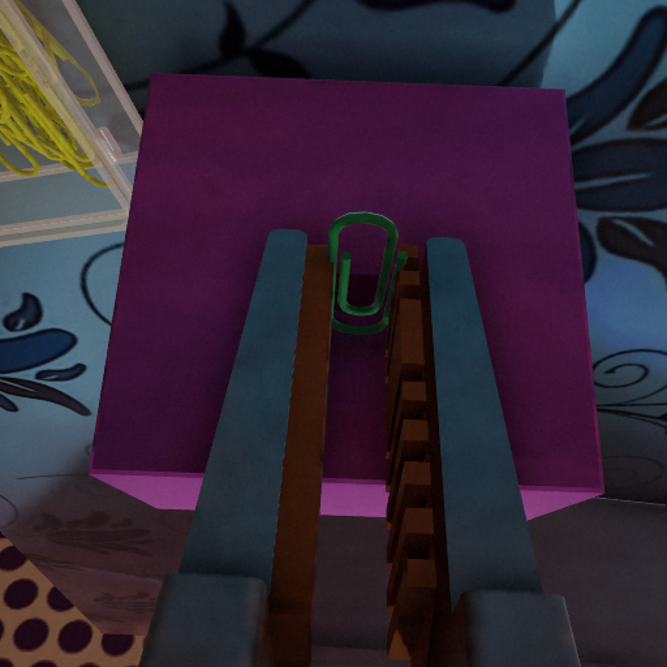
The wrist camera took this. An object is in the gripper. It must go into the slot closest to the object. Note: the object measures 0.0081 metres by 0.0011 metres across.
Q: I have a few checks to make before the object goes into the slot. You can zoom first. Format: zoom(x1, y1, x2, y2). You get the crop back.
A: zoom(230, 190, 480, 440)
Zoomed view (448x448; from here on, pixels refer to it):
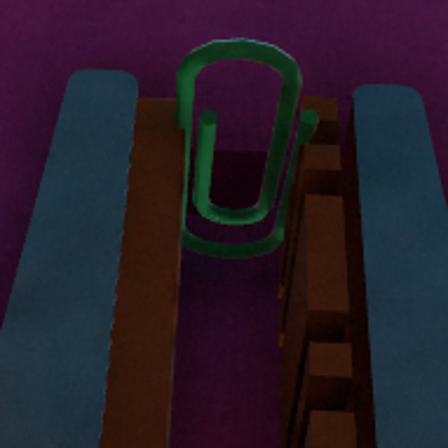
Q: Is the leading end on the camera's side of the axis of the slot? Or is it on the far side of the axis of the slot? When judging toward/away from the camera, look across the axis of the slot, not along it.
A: Camera's side
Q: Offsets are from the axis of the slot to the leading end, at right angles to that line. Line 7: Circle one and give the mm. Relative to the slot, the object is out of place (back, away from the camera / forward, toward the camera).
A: Forward, toward the camera, 6.1 mm
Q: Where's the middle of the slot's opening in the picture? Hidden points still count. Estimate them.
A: [193, 181]
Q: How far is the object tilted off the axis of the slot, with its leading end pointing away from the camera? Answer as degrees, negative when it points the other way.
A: -1
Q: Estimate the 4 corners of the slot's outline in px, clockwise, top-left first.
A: [112, 146], [276, 152], [275, 217], [108, 211]
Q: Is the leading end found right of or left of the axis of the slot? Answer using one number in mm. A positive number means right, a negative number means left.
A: +2.8
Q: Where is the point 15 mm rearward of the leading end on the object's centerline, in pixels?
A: [238, 165]
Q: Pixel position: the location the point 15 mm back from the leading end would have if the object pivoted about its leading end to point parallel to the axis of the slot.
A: [236, 167]
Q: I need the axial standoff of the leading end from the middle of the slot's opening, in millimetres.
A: 1.4
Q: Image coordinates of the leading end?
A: [225, 253]
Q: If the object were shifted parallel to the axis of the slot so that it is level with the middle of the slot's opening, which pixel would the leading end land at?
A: [224, 259]
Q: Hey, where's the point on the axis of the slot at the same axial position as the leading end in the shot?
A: [193, 174]
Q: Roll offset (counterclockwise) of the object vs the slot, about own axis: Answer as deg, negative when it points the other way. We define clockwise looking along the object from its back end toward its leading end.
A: -2
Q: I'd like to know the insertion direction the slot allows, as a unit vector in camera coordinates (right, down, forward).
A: [-0.02, 0.35, 0.94]
